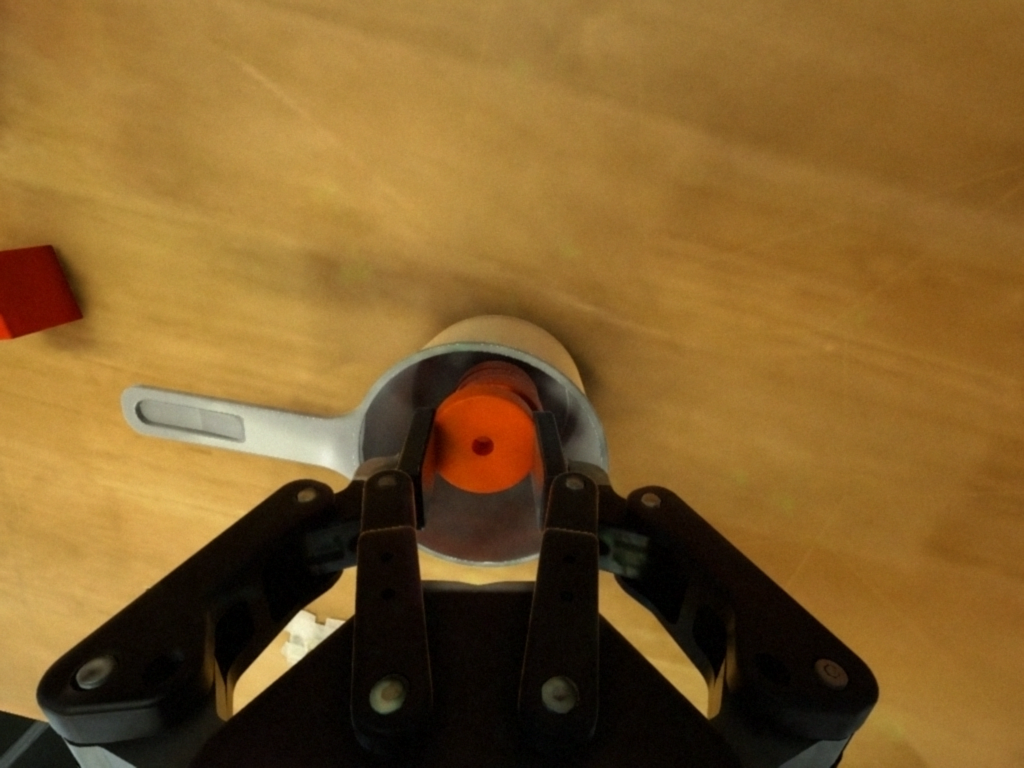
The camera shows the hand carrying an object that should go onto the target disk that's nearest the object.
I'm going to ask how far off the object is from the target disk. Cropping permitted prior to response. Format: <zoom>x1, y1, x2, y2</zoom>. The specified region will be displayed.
<zoom>350, 300, 590, 540</zoom>
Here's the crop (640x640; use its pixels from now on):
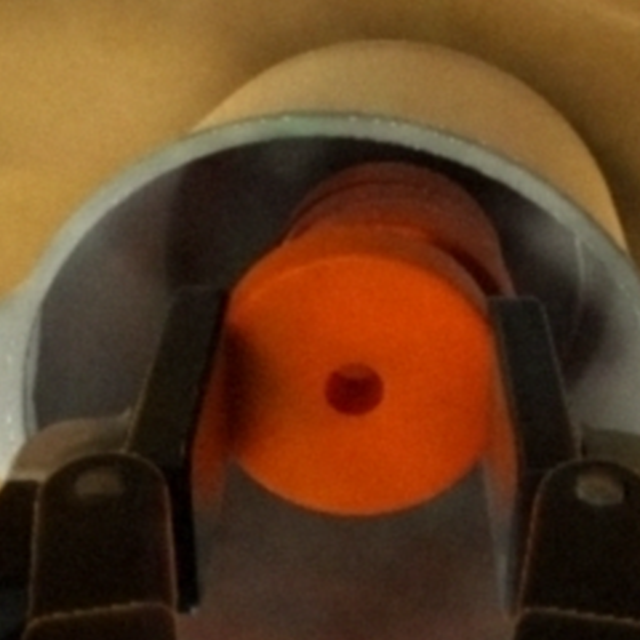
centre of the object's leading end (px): (358, 354)
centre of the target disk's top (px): (387, 343)
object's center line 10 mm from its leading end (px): (357, 391)
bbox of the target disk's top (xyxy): [259, 224, 516, 453]
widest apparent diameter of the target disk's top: 259 px
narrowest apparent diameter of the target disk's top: 228 px
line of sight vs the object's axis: 27.6 degrees
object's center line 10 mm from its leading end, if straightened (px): (347, 392)
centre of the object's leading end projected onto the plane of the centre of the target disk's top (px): (373, 304)
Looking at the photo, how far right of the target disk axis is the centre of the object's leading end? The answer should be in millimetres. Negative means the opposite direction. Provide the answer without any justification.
-3.4
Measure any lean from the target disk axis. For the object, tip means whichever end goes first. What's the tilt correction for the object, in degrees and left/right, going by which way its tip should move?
6.4° right
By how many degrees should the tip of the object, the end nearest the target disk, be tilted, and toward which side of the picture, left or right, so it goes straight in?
6.4° to the right
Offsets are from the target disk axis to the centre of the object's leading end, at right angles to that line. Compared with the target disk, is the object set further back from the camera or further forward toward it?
Further forward
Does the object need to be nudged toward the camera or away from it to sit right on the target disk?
Away from it
